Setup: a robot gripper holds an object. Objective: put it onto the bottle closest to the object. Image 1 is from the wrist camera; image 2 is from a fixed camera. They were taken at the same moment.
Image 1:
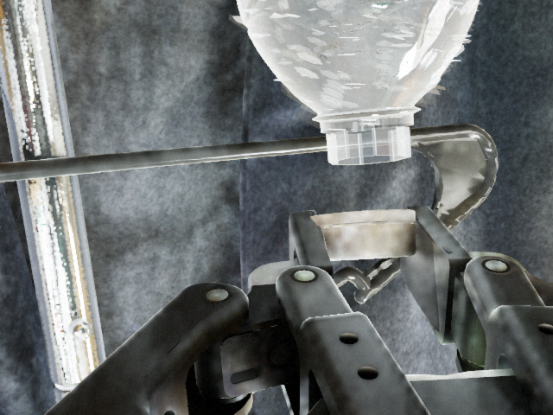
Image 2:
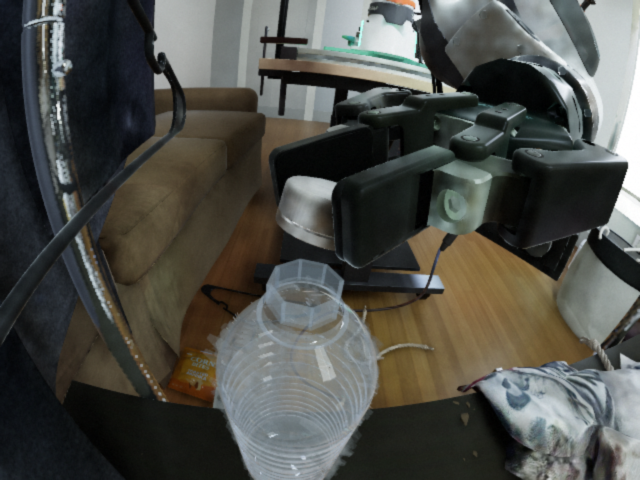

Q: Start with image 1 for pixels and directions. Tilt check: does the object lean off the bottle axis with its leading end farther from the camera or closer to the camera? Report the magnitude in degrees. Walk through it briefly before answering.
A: Leading end at [361, 214]
10 mm back along its center line: [363, 251]
If it were straight, that would be at [363, 250]
The difference has a component of 2.2 px closer to the camera
At about 0.92 px/mm, that's 2.2 / 0.92 = 2.4 mm
Its tail end leans asin(2.4 / 10) = 14° that way, so its leading end points farther from the camera
So: 14° farther

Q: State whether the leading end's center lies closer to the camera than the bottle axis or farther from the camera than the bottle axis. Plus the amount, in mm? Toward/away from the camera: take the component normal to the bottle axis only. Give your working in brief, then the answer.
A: Image 1: leading end at [361, 214], bottle at [368, 159]
Image 2: leading end at [323, 229], bottle at [306, 282]
Let g be the gap along the axis, d the offset away from image 1's camera, and s the offset to the right in image 1
s ≈ -3.2 mm
In image 1 it looks 14.5 mm out along the axis: 0.99 g - 0.1 d = 14.5
In image 2 it looks 3.2 mm across the axis (right is positive): -0.67 d + 0.74 s = 3.2
Solving: g = 13.8 mm, d = -8.3 mm
So: 8.3 mm closer

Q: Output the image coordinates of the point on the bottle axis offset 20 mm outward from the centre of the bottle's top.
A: [373, 229]

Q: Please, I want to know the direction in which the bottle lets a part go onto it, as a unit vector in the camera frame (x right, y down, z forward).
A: [-0.10, -0.98, -0.17]

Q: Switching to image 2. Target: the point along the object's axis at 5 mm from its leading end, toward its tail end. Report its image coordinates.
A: [328, 213]

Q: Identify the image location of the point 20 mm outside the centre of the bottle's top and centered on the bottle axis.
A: [313, 222]

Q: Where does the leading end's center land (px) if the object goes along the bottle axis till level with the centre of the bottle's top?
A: [318, 266]

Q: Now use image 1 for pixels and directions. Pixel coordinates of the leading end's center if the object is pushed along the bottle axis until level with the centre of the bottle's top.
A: [357, 163]

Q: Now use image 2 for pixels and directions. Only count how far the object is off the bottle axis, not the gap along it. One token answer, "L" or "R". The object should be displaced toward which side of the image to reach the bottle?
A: L

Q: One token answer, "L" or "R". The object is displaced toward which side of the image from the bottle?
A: R

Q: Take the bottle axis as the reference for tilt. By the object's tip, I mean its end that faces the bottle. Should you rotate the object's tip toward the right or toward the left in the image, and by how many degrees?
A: Toward the right, 9°
